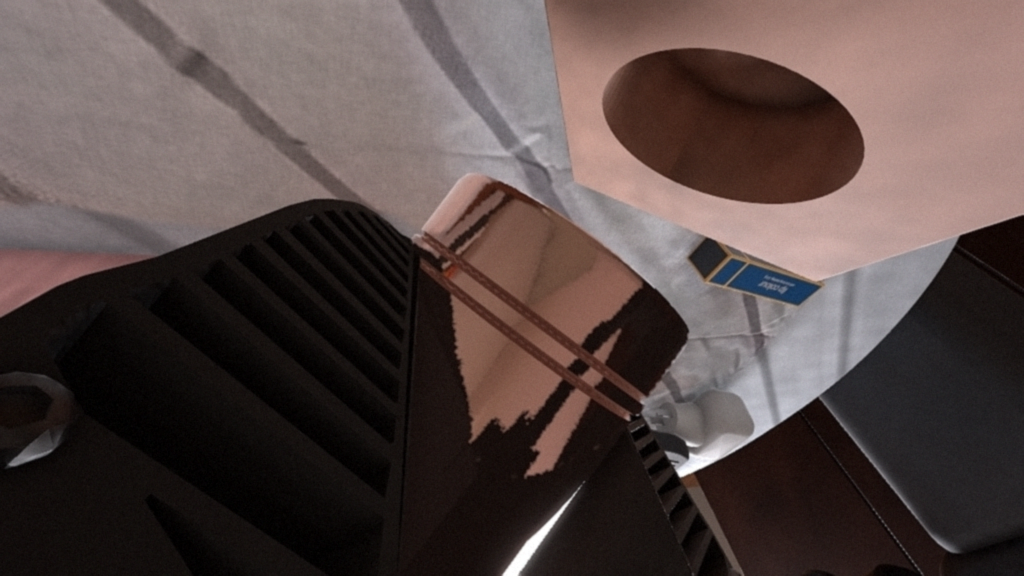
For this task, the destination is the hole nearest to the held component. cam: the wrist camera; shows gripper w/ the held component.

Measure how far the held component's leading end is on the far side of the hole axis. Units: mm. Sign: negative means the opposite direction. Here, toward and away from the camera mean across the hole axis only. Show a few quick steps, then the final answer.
Leading end at (571,257), hole at (713,141)
Gap along the axis ≈ 32.9 mm
Pushed straight in, it lands at (663,80)
Its miss has a component of 38.9 px closer to the camera
Scale that way ≈ 3.45 px/mm
Offset = 38.9 / 3.45 = 11.3 mm
=> -11.3

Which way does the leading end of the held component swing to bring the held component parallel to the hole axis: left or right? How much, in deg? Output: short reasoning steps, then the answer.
Leading end at (571,257)
30 mm back along its center line: (459,408)
If it were straight, that would be at (485,425)
The difference has a component of 30.1 px left
At about 6.26 px/mm, that's 30.1 / 6.26 = 4.8 mm
Its back end leans asin(4.8 / 30) = 9° that way, so its leading end points right
=> Left, 9 degrees

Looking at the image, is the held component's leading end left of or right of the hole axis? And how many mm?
Left, 12.4 mm
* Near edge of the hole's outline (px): (770,61)
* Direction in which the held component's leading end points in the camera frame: [0.60, -0.80, 0.03]
